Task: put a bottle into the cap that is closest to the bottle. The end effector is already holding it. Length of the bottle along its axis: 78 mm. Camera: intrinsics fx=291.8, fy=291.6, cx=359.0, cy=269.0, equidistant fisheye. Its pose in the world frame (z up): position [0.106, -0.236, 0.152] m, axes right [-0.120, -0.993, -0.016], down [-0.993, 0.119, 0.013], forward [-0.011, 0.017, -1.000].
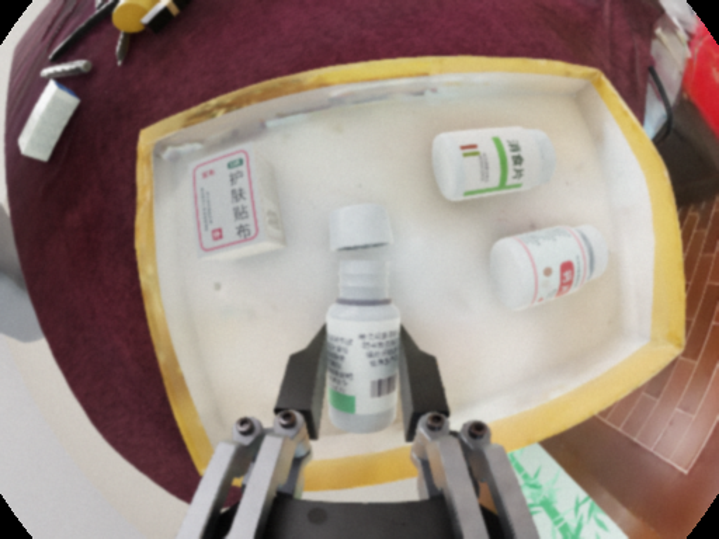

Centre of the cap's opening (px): [362, 246]
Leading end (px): [363, 261]
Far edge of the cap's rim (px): [362, 248]
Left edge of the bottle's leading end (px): [340, 260]
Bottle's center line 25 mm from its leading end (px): [363, 316]
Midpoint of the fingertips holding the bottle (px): [363, 323]
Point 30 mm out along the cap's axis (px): [370, 312]
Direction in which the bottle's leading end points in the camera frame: [0.01, -1.00, 0.00]
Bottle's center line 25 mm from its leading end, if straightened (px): [370, 315]
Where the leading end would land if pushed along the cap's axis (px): [362, 246]
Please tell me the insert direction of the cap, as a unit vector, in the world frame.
[1.00, 0.00, 0.00]
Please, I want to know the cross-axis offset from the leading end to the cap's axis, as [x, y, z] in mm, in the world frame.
[0.0, 0.0, -0.9]
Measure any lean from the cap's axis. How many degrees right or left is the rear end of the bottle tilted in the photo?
7° left.
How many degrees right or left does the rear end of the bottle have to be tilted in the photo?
7° right.
